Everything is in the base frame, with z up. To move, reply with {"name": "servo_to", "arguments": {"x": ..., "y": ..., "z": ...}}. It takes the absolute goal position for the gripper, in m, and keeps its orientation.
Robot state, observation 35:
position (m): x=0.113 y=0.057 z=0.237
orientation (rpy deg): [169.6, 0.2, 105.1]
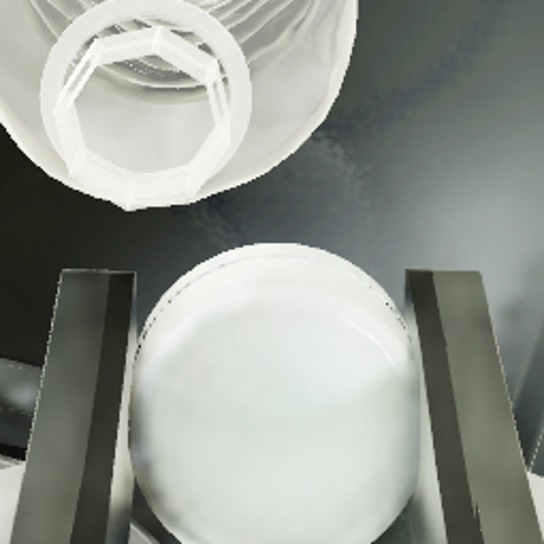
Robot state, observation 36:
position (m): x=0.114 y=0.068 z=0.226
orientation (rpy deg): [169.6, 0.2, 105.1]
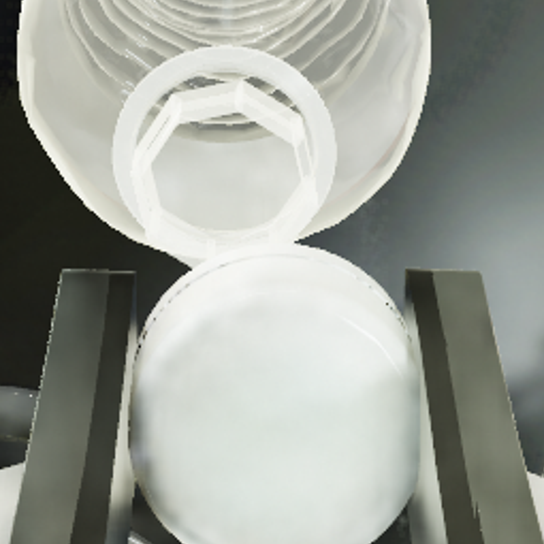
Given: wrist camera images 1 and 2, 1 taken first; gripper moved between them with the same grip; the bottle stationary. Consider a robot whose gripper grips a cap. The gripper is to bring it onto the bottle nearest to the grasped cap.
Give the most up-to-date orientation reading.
[169.6, 0.2, 105.1]
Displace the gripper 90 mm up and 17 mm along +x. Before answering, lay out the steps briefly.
Now at x=0.114 y=0.068 z=0.226
Move by x=0.017 y=0.000 z=0.090
x: 0.114 + 0.017 = 0.131
y: 0.068 + 0.000 = 0.068
z: 0.226 + 0.090 = 0.316
So: {"name": "servo_to", "arguments": {"x": 0.131, "y": 0.068, "z": 0.316}}
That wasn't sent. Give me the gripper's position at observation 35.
x=0.113 y=0.057 z=0.237
